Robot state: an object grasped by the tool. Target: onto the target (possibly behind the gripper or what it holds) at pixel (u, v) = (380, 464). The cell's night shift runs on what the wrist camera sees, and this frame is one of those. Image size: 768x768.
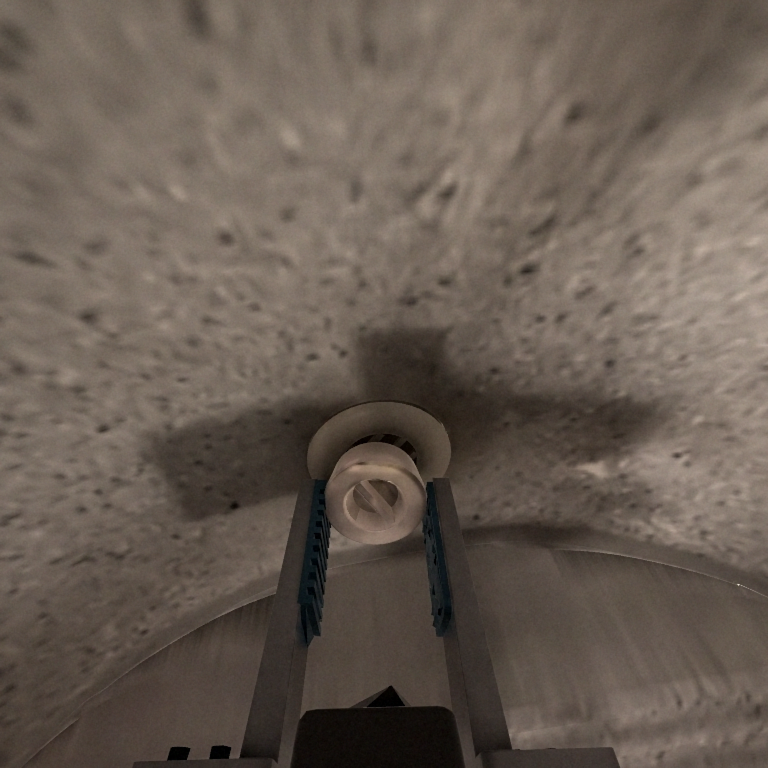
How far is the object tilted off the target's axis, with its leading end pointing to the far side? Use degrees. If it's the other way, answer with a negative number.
11
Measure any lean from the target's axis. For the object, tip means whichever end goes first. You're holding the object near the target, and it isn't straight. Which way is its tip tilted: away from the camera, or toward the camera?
away
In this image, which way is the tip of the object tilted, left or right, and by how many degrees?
Right, 3 degrees
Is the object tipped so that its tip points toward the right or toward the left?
Its tip points toward the right.
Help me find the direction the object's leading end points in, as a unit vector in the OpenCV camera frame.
[-0.02, -0.36, 0.93]
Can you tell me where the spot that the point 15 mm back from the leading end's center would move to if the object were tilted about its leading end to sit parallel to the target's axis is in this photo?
(378, 509)
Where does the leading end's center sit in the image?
(375, 477)
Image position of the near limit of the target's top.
(375, 409)
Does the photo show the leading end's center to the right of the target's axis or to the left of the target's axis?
left
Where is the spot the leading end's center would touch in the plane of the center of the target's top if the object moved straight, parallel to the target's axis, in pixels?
(374, 464)
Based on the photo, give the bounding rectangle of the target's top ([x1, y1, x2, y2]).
[311, 410, 446, 509]
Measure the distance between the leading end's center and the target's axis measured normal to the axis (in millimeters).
2 mm
